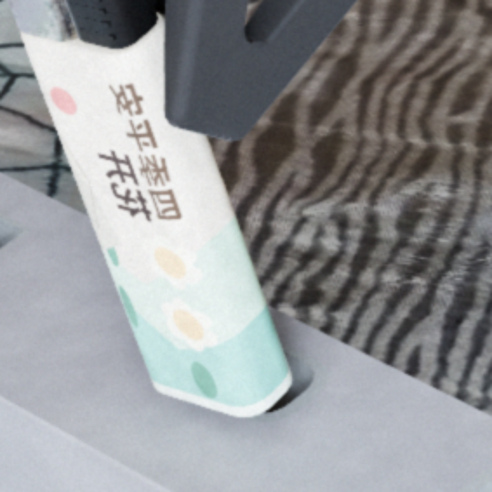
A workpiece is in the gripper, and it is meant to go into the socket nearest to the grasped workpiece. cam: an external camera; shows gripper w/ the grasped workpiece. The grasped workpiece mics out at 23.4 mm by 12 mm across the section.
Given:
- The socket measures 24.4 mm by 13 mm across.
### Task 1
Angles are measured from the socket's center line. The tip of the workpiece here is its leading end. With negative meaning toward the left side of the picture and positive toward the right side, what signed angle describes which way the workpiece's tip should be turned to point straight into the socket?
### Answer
-3°
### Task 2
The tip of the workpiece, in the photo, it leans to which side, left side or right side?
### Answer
right
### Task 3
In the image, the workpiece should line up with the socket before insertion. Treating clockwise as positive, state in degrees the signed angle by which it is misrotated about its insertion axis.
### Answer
-7°
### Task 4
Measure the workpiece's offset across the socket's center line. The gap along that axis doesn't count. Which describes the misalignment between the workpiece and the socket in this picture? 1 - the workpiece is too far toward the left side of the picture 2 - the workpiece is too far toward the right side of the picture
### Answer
1
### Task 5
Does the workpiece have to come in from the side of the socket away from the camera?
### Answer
No
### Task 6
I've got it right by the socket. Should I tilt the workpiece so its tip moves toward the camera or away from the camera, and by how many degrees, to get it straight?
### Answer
Tip away from the camera, 2°
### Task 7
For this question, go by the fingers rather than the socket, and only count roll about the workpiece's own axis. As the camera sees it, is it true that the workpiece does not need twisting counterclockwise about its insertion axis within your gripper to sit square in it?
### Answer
Yes
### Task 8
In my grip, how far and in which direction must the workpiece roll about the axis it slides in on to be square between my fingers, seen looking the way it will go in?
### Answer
7° clockwise
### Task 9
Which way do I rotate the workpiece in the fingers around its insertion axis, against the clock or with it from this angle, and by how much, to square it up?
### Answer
With the clock, 7°
